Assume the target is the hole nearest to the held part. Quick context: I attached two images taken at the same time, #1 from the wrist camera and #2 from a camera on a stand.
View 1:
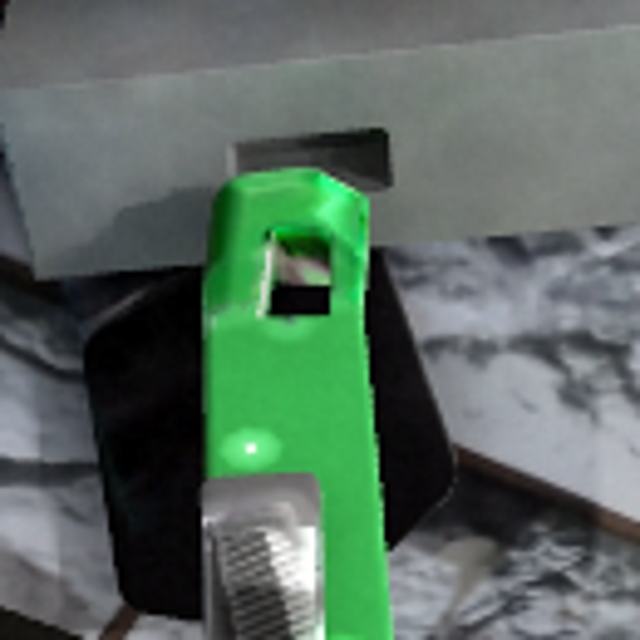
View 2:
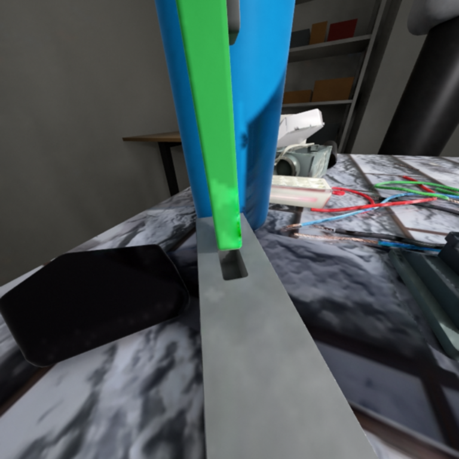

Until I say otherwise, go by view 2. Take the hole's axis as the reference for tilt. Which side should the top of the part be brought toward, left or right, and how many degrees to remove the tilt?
Right, 3.3°
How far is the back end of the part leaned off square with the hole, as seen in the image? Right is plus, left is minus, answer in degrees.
-3.3°
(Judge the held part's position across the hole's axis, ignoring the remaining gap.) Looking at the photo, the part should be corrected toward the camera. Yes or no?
Yes
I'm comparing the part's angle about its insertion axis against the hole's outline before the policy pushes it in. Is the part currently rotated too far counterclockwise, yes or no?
No.
